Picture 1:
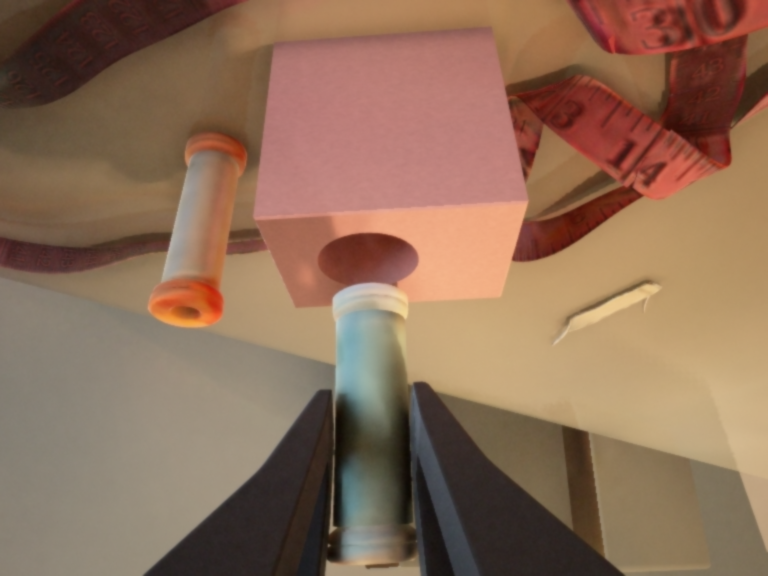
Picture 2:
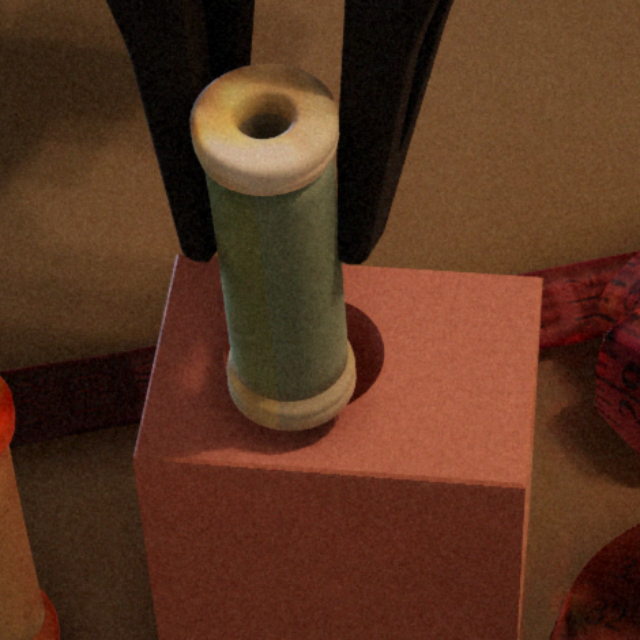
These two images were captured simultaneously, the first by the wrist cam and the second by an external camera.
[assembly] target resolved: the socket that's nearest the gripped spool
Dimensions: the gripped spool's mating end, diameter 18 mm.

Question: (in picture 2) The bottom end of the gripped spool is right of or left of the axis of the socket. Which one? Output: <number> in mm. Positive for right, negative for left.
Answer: -1.9
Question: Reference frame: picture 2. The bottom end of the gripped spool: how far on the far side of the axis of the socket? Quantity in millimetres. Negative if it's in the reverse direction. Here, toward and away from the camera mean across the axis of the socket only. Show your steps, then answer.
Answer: Picture 2: leading end at (292, 382), socket at (303, 353)
Picture 1: leading end at (370, 296), socket at (368, 262)
Let g be the gap along the axis, d the offset away from picture 2's camera, and s the offset to the right in picture 2
s ≈ -1.9 mm
In picture 2 it looks -3.9 mm out along the axis: 0.66 g + 0.75 d = -3.9
In picture 1 it looks 8.3 mm out along the axis: 0.84 g - 0.52 d - 0.13 s = 8.3
Solving: g = 4.1 mm, d = -8.8 mm
Answer: -8.8
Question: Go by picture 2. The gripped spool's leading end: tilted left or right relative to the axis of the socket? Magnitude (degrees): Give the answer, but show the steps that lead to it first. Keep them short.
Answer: Leading end at (292, 382)
50 mm back along its center line: (268, 149)
If it were straight, that would be at (276, 124)
The difference has a component of 9.7 px left
At about 8.0 px/mm, that's 9.7 / 8.0 = 1.2 mm
Its tail end leans asin(1.2 / 50) = 1° that way, so its leading end points right
Answer: Right, 1 degree
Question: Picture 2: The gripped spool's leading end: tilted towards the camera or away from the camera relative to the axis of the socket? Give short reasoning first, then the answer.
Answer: If it were straight, the gripped spool would be seen about 40° from end-on
It's seen about 36° from end-on
Its tail end leans 40 - 36 = 4° towards the camera, so its leading end points away from the camera
Answer: Away
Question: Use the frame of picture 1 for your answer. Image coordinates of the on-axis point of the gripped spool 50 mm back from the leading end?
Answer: (373, 523)
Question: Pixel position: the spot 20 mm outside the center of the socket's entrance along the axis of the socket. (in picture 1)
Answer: (369, 342)
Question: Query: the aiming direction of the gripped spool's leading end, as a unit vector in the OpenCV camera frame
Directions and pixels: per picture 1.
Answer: [-0.02, -0.91, 0.41]
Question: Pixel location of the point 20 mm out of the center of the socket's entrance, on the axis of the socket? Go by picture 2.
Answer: (298, 259)
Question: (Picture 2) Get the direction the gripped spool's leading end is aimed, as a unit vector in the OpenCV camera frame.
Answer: [0.07, 0.58, 0.81]
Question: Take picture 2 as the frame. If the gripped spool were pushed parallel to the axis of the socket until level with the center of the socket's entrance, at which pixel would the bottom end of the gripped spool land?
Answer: (293, 400)
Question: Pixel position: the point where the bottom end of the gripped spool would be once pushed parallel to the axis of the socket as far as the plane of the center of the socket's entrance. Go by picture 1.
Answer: (369, 281)
